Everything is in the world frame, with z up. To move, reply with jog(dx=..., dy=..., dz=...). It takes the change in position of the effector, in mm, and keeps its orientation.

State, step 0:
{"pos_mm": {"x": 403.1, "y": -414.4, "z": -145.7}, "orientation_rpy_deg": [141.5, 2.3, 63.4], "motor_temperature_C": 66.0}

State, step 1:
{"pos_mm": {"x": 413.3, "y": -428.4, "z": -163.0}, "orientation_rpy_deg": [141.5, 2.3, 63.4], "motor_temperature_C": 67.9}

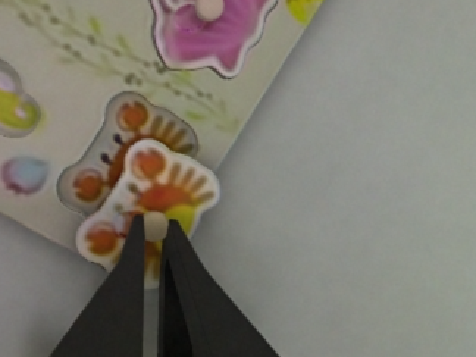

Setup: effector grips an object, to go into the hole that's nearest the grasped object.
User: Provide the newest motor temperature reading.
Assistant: 67.9 C
